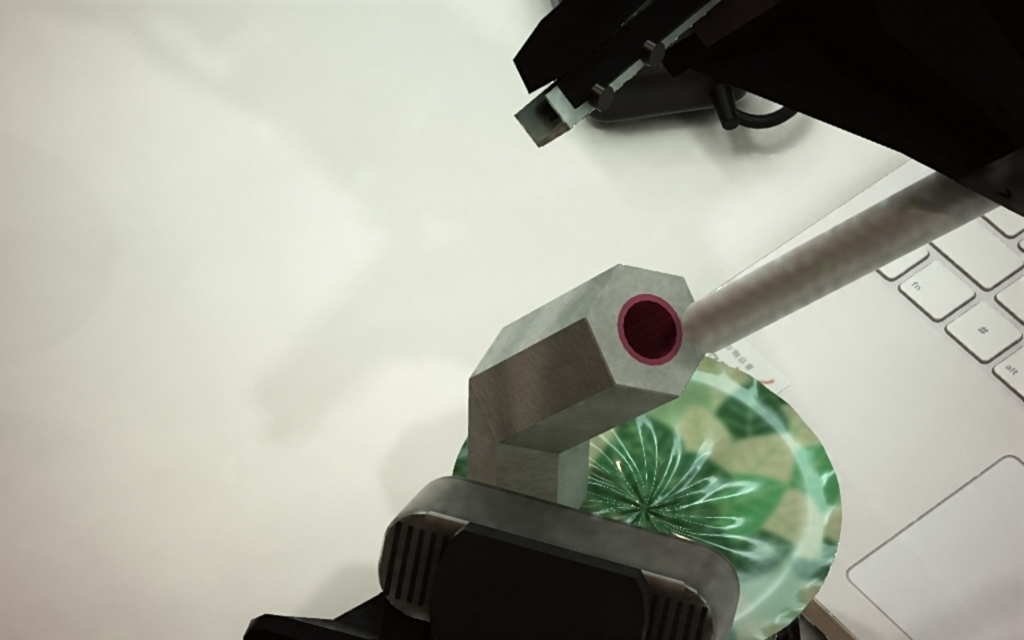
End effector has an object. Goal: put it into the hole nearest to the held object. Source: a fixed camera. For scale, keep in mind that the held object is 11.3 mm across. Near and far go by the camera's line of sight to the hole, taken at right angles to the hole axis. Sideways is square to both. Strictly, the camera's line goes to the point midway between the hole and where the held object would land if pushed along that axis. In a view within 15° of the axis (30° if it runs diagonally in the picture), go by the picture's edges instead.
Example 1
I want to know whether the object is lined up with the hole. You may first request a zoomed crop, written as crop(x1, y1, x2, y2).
crop(630, 210, 880, 460)
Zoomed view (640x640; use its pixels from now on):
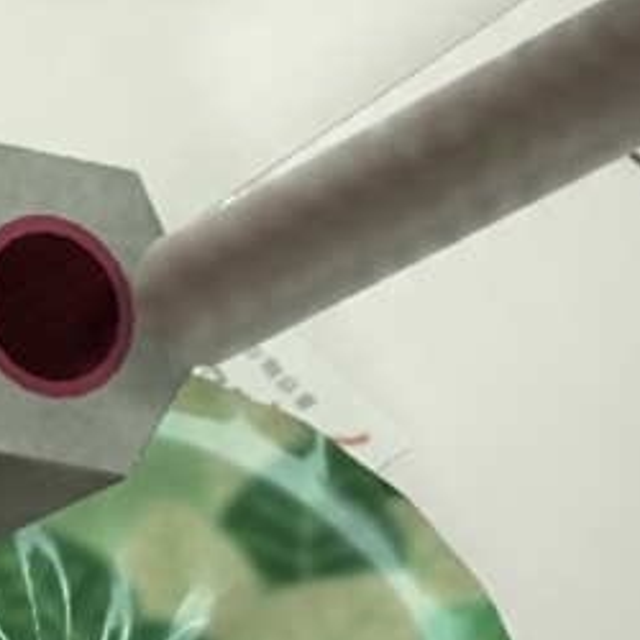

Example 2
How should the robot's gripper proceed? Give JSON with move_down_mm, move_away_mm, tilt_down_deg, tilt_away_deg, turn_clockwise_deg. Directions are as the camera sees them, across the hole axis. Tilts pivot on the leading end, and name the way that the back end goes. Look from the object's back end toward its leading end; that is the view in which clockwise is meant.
{"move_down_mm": -4.8, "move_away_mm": -1.2, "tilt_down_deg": 1, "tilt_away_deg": -1, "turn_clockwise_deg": 0}

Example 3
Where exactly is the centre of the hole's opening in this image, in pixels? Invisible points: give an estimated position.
(51, 306)

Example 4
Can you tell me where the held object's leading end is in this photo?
(192, 300)

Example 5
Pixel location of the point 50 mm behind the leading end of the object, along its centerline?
(518, 128)

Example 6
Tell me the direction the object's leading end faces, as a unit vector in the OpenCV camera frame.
[-0.45, 0.27, 0.85]

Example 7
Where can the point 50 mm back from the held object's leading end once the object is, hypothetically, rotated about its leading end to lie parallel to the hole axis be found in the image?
(511, 141)

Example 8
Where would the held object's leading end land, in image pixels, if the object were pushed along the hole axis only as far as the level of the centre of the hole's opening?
(87, 352)
